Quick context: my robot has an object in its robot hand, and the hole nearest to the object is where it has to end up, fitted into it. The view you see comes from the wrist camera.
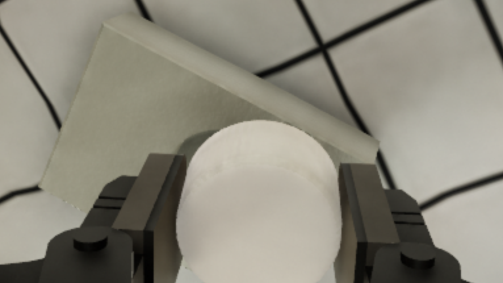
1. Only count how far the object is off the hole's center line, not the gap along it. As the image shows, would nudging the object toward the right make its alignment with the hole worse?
Yes
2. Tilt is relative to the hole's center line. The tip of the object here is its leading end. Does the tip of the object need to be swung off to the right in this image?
Yes.
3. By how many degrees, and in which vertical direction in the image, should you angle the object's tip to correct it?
6° down
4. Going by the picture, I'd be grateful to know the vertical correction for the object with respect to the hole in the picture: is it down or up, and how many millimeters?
Down, 12.4 mm
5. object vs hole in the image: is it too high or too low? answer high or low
high
